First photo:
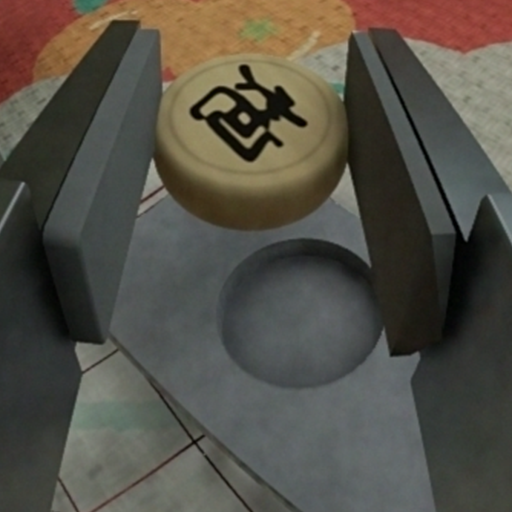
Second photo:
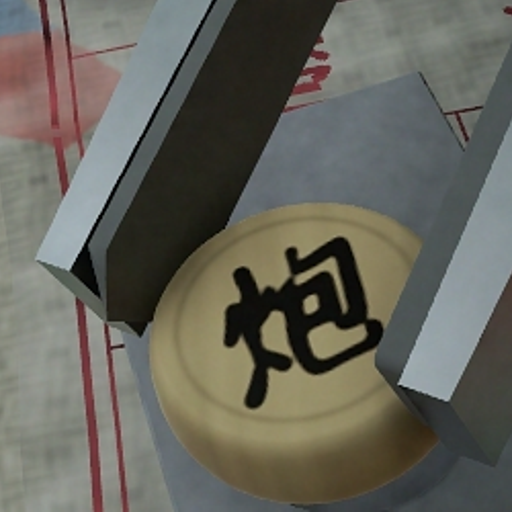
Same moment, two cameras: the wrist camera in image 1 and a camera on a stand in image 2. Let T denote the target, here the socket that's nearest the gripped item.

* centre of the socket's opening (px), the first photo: [300, 308]
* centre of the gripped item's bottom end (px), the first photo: [250, 162]
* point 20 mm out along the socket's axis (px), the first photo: [291, 249]
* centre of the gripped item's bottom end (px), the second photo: [319, 382]
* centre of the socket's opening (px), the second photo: [342, 392]
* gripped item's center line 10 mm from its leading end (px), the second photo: [297, 318]
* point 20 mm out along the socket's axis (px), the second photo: [331, 295]
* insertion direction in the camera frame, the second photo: [0.18, 0.64, 0.75]
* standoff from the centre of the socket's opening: 2.58 cm
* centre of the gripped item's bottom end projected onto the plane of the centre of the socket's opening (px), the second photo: [336, 502]
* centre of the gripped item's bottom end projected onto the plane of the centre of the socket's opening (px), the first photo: [268, 251]

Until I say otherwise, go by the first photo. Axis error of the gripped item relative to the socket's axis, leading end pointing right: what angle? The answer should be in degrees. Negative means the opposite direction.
-8.2

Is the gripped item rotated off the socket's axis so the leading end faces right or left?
left

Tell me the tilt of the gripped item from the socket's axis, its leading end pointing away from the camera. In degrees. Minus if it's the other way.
+1.8

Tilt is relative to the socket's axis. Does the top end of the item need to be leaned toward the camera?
No

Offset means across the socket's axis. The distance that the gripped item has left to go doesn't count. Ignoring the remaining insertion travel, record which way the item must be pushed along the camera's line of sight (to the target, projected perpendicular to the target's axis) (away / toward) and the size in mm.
Toward, 12.9 mm

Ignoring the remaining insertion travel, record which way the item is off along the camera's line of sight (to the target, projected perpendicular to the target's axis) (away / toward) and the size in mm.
Away, 12.9 mm

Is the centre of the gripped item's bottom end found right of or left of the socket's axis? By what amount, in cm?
left, 0.38 cm

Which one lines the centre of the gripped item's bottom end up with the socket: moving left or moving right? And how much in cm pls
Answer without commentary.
right, 0.38 cm

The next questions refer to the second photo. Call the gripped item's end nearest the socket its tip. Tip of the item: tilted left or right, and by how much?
Right by 6.6°

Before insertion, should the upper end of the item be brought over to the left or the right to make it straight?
right
